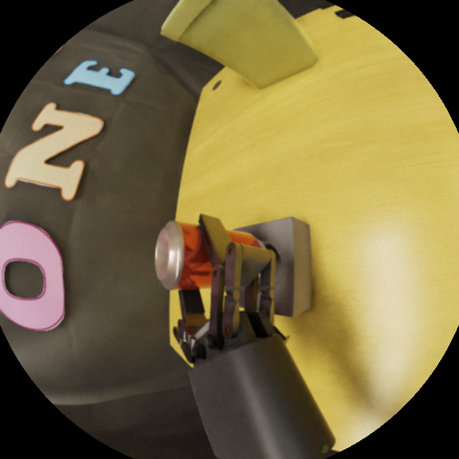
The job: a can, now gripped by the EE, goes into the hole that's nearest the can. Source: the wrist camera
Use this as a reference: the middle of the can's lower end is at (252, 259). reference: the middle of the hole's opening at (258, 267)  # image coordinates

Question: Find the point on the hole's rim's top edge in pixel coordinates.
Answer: (258, 241)

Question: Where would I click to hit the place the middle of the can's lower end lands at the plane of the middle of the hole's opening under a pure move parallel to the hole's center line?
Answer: (254, 259)

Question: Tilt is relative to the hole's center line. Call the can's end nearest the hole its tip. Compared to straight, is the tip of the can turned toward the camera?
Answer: Yes

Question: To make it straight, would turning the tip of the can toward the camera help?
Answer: No

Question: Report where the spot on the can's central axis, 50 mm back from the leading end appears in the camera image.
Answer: (219, 258)

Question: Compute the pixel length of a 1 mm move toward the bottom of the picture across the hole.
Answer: 0.8

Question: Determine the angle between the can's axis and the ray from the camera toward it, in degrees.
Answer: 44.5 degrees

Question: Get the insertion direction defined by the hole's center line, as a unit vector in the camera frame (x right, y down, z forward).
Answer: [0.75, 0.15, 0.65]

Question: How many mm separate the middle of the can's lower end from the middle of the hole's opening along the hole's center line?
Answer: 4 mm

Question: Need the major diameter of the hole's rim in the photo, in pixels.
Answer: 53 px

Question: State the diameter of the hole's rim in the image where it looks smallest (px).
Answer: 42 px

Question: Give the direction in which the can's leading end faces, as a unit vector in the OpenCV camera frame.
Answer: [0.79, 0.14, 0.60]

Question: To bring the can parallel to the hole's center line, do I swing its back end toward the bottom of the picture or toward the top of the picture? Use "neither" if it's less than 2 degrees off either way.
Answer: neither

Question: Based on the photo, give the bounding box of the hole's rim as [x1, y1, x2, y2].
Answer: [239, 241, 281, 294]

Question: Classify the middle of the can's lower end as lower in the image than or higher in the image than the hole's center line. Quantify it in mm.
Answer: Higher, 11 mm

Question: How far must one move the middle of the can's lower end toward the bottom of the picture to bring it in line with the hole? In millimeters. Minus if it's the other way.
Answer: 11

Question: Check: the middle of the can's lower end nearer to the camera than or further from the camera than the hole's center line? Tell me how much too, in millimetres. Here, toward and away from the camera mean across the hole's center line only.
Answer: Further, 8 mm

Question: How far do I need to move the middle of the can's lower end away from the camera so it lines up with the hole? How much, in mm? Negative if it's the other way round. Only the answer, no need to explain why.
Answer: -8
